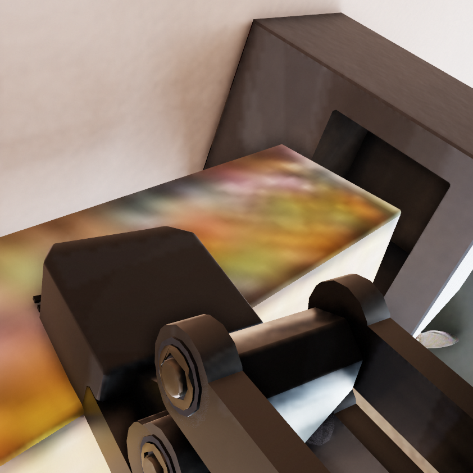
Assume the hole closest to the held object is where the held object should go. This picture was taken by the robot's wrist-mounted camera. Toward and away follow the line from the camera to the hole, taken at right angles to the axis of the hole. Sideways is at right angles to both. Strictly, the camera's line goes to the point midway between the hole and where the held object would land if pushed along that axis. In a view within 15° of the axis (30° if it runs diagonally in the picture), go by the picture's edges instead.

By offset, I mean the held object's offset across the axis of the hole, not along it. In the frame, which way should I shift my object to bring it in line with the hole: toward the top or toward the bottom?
top

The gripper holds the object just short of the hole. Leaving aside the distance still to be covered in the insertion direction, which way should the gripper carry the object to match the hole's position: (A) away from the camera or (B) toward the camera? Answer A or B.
B

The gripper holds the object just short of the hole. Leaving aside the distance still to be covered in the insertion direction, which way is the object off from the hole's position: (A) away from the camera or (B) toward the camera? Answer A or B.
A

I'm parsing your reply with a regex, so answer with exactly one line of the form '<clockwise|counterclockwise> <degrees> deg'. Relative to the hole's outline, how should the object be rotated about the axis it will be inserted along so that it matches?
clockwise 7 deg
